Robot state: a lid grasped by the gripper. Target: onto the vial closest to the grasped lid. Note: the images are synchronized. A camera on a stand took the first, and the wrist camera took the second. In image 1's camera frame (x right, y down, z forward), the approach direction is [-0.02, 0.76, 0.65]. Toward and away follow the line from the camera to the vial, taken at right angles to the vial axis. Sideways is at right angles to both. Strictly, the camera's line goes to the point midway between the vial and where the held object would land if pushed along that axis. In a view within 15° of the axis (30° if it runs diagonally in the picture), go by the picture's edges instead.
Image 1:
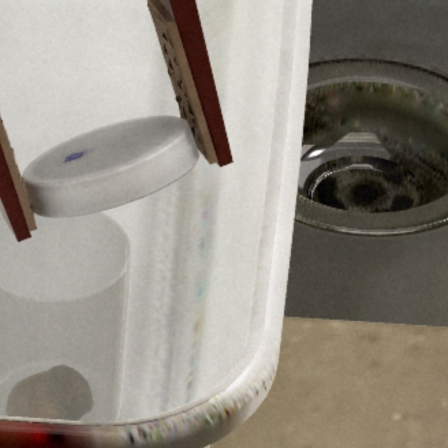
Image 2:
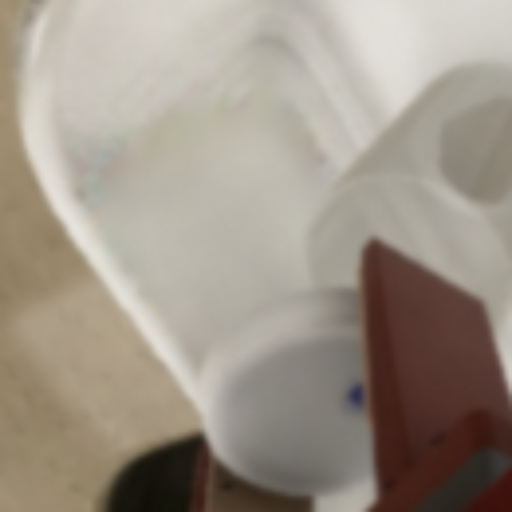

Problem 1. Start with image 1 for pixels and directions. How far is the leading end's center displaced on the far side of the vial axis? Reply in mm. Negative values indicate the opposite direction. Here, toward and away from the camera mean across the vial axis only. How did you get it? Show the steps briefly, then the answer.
Image 1: leading end at (115, 182), vial at (52, 249)
Image 2: leading end at (323, 382), vial at (404, 275)
Let g be the gap along the axis, d the offset away from image 1's camera, and s the offset to the right in image 1
s ≈ 15.5 mm
In image 1 it looks 16.6 mm out along the axis: 0.77 g + 0.64 d - 0.01 s = 16.6
In image 2 it looks -2.0 mm across the axis (right is positive): 0.9 d - 0.44 s = -2.0
Solving: g = 17.3 mm, d = 5.4 mm
Answer: 5.4
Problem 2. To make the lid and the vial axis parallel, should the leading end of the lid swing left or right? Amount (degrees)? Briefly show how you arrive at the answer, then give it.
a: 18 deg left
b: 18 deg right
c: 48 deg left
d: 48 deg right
Leading end at (115, 182)
10 mm back along its center line: (103, 144)
If it were straight, that would be at (115, 150)
The difference has a component of 12.8 px left
At about 4.08 px/mm, that's 12.8 / 4.08 = 3.1 mm
Its rear end leans asin(3.1 / 10) = 18° that way, so its leading end points right
Answer: a
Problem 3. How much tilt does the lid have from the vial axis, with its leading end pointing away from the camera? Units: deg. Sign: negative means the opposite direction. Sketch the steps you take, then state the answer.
If it were straight, the lid would be seen about 51° from end-on
It's seen about 74° from end-on
Its rear end leans 74 - 51 = 23° farther from the camera, so its leading end points closer to the camera
Answer: -23
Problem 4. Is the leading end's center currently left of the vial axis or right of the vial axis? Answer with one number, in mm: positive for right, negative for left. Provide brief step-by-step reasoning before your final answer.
Leading end at (115, 182), vial at (52, 249)
Gap along the axis ≈ 17.4 mm
Pushed straight on, it lands at (114, 236)
Its miss has a component of 62.2 px right
Scale that way ≈ 4.02 px/mm
Offset = 62.2 / 4.02 = 15.5 mm
Answer: 15.5
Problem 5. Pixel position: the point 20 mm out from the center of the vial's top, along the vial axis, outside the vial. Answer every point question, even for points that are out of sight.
(52, 186)
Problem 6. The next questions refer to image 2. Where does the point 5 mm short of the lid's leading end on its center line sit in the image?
(325, 401)
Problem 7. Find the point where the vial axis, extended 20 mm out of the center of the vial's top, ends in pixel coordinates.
(364, 338)
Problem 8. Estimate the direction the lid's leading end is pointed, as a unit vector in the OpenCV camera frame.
[-0.08, -0.73, 0.68]
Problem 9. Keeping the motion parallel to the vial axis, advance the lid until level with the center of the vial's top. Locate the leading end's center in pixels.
(358, 328)
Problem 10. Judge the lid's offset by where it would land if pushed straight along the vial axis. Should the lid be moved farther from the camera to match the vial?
No
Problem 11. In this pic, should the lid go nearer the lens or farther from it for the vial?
Nearer
